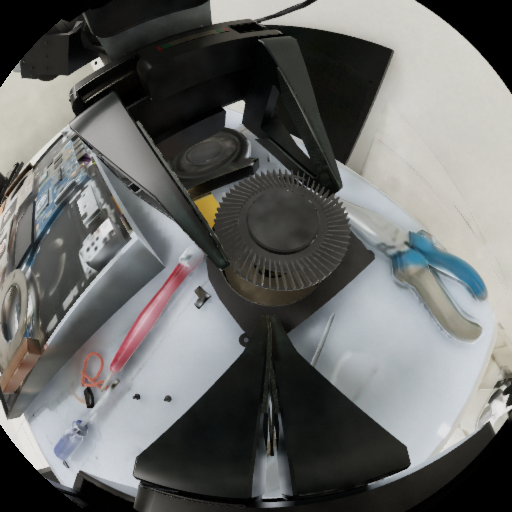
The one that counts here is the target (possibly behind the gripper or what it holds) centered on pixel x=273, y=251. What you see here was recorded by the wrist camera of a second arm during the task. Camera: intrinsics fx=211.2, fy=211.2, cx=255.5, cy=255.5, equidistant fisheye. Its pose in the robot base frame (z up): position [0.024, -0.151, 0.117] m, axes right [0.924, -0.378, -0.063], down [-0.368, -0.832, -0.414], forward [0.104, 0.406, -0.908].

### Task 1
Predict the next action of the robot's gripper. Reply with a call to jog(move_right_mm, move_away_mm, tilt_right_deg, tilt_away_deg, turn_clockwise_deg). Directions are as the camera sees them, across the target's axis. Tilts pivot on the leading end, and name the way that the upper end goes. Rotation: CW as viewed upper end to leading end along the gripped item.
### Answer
jog(-3.8, 0.1, -1, 2, 0)
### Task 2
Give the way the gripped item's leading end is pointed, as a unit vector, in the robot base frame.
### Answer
[0.01, 0.03, -1.00]
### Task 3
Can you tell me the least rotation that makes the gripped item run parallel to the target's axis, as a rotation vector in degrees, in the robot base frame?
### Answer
[-2, 0, 0]
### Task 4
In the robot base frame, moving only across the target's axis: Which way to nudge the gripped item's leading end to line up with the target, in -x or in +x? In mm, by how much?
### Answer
-x, 3.3 mm
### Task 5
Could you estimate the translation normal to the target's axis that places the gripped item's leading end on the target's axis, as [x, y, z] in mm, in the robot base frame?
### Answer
[-3.3, 1.9, 0.0]
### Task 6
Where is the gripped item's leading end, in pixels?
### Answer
(282, 223)
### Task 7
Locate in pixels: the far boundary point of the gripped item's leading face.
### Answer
(284, 175)
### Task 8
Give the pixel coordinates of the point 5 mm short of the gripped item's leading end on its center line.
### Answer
(283, 217)
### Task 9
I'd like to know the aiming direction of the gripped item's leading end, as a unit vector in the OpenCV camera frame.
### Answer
[0.06, 0.38, 0.92]
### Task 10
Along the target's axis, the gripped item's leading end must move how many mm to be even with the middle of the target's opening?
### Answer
28.4 mm
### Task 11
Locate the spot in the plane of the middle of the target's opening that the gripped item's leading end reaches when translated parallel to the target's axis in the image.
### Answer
(280, 252)
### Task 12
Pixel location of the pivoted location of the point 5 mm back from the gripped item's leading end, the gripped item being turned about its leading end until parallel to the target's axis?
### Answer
(283, 217)
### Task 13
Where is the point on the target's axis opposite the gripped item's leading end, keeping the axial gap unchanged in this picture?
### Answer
(274, 223)
